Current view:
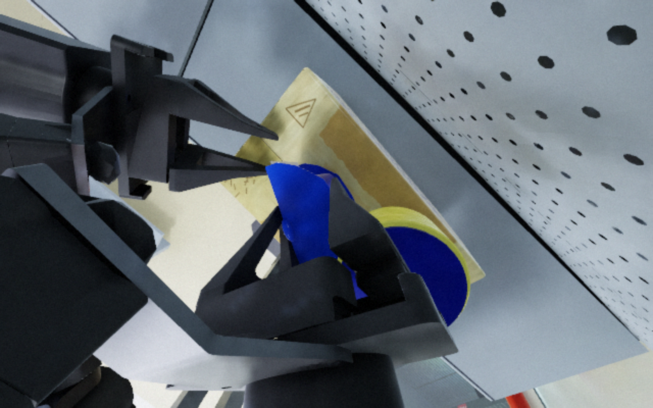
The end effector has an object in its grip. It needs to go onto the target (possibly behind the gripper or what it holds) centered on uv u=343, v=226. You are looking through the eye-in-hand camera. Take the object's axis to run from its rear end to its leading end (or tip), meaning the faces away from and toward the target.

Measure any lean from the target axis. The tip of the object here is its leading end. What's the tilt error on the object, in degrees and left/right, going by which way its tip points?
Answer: 4° right

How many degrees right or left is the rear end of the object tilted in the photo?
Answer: 4° left.

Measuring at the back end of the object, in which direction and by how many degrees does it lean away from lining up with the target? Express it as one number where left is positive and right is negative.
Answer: +4°

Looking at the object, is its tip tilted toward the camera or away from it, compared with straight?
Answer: away

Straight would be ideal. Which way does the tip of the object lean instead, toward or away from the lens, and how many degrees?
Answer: Away from the lens, 9°

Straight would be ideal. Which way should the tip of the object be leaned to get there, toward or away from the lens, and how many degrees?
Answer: Toward the lens, 9°
